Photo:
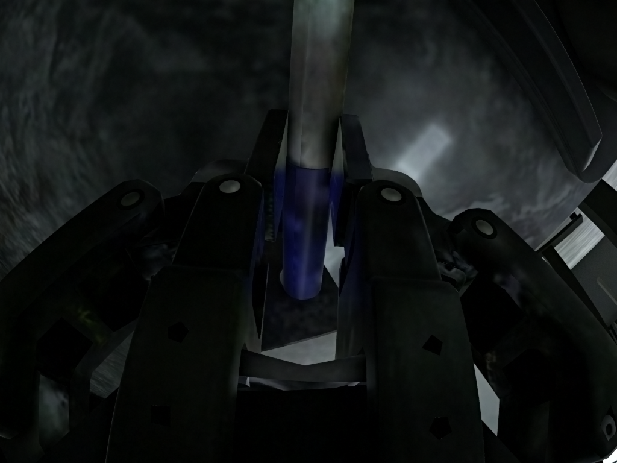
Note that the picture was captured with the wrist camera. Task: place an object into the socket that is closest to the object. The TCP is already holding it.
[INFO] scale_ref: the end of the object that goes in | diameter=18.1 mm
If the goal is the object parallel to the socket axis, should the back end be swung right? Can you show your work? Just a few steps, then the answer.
Leading end at (302, 285)
50 mm back along its center line: (304, 191)
If it were straight, that would be at (327, 192)
The difference has a component of 21.9 px left
At about 2.81 px/mm, that's 21.9 / 2.81 = 7.8 mm
Its back end leans asin(7.8 / 50) = 9° that way, so its leading end points right
Answer: Yes

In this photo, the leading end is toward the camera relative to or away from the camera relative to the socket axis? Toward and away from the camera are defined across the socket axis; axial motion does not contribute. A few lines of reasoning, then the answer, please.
Leading end at (302, 285), socket at (300, 278)
Gap along the axis ≈ 7.3 mm
Pushed straight in, it lands at (299, 295)
Its miss has a component of 16.1 px toward the camera
Scale that way ≈ 1.48 px/mm
Offset = 16.1 / 1.48 = 10.9 mm
Answer: Toward

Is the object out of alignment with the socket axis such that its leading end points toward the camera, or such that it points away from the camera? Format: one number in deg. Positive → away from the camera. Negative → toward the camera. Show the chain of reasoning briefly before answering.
If it were straight, the object would be seen about 43° from end-on
It's seen about 41° from end-on
Its back end leans 43 - 41 = 2° toward the camera, so its leading end points away from the camera
Answer: 2
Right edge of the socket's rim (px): (320, 283)
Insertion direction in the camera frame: [-0.19, 0.78, 0.59]
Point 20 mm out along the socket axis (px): (307, 249)
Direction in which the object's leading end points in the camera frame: [-0.03, 0.78, 0.62]
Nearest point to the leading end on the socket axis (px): (302, 268)
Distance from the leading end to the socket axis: 11.1 mm
